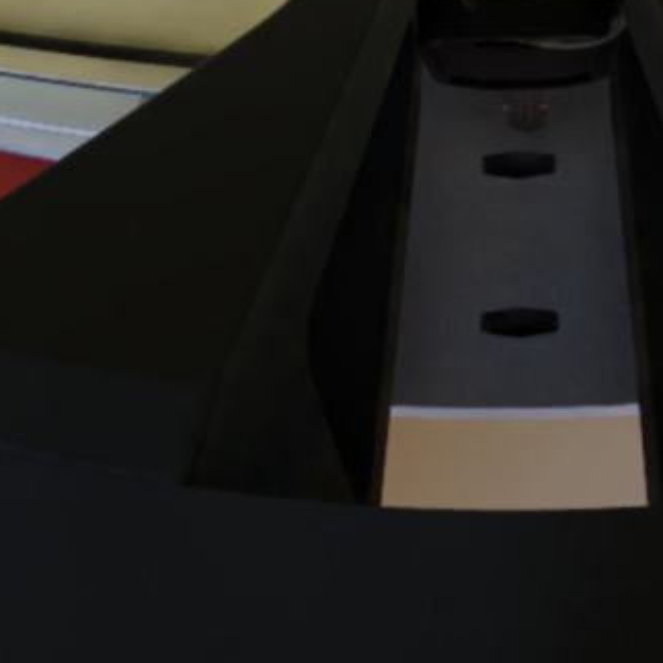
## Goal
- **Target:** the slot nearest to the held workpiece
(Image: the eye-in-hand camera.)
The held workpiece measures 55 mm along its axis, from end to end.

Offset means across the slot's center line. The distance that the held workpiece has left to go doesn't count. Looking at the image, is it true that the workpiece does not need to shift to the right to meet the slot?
Yes
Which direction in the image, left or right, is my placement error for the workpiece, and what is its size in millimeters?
Right, 1.8 mm
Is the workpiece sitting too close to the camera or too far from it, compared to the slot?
Too far
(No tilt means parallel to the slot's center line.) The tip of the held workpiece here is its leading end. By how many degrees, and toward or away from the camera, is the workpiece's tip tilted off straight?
2.0 degrees, away from the camera.
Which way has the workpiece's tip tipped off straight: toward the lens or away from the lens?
Away from the lens, by 2.0°.
